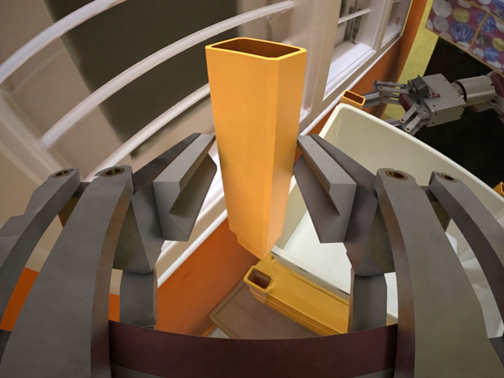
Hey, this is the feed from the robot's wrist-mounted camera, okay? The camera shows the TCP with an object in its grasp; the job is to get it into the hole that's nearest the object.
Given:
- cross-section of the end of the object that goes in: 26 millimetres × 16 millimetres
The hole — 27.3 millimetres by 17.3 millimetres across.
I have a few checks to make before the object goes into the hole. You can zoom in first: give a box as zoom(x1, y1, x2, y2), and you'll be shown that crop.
zoom(180, 150, 350, 320)
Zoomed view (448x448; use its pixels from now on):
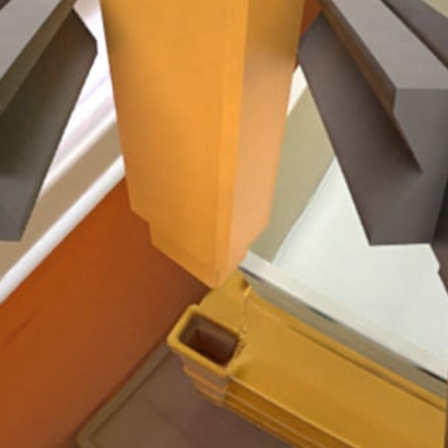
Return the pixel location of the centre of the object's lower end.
[198, 247]
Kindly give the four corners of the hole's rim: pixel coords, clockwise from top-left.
[194, 313], [238, 340], [220, 367], [176, 340]
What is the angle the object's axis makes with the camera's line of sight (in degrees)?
28 deg
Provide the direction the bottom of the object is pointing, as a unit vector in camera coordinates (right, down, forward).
[0.01, 0.67, 0.75]
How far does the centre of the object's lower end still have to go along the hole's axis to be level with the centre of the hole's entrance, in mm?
Hard to tell from nearly end-on: probably 132 to 166 mm. A look from the side would help.
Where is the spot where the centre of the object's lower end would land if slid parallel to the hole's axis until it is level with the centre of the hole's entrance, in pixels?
[206, 326]
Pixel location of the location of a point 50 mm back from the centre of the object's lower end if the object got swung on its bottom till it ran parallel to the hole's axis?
[191, 183]
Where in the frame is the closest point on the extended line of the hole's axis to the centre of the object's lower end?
[199, 271]
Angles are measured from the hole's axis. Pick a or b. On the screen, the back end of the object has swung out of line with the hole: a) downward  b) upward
b
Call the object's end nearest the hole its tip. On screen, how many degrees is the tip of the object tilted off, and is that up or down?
12°, down
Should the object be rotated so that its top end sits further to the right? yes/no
no
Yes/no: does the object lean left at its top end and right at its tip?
no
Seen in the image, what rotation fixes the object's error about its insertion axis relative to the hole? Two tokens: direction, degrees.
anticlockwise 7
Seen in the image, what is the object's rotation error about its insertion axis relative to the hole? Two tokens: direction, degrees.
clockwise 7
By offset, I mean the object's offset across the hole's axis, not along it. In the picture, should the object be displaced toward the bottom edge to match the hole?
Yes
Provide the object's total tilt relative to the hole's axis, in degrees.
12 deg
